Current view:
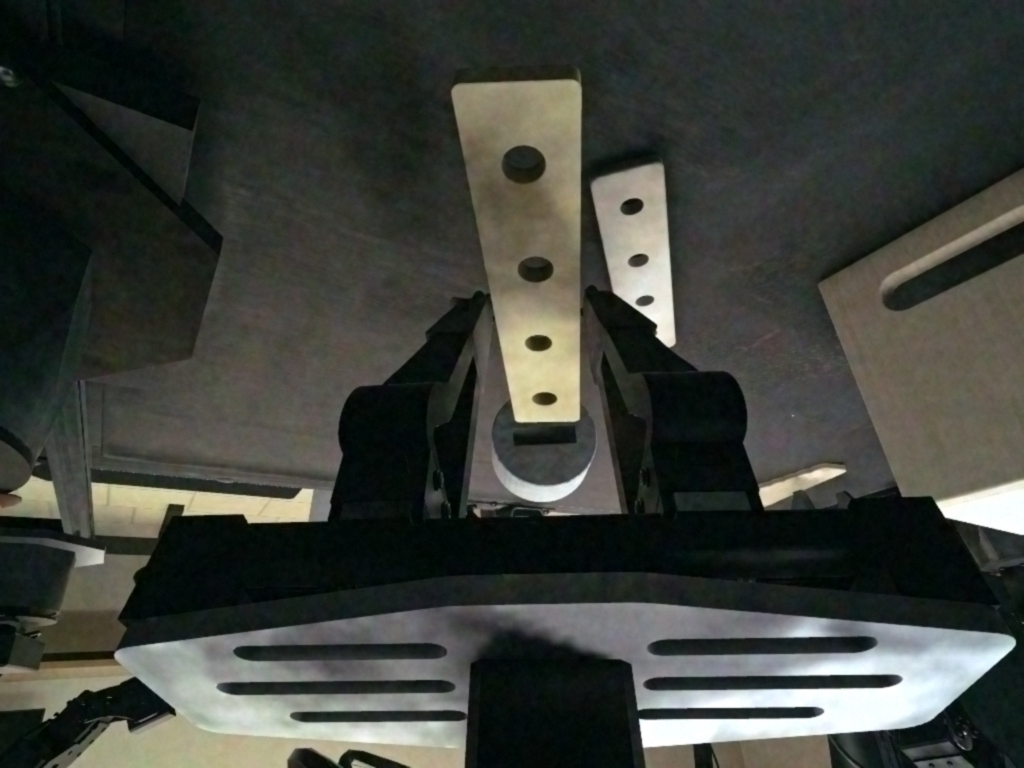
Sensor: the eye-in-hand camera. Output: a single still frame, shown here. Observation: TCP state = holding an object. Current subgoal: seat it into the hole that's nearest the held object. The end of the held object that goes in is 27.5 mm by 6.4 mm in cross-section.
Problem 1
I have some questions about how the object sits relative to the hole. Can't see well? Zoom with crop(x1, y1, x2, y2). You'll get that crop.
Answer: crop(410, 210, 710, 510)
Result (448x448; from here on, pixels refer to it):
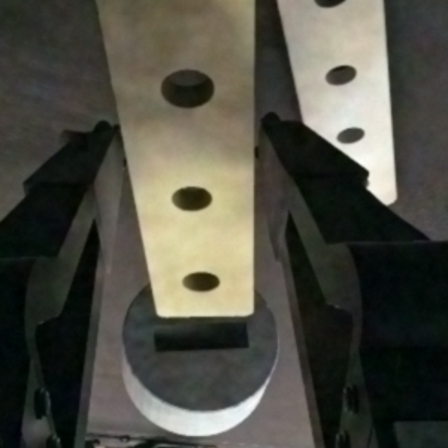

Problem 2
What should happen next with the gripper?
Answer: Swing the object's rear end 8° right and 4° towards the camera, pivoting on its leading end. Turn it 4° counterclockwise, as seen from its rear end. Move the object 4 mm away from the camera. Then guide it straight in.
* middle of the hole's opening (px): (201, 336)
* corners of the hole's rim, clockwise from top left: (153, 325), (246, 321), (249, 347), (155, 351)
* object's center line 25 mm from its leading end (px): (201, 260)
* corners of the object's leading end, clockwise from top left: (159, 299), (251, 296), (252, 316), (159, 318)
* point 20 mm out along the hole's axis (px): (206, 311)
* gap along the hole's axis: 31 mm
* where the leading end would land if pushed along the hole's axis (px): (196, 348)
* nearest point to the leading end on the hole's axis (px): (210, 295)
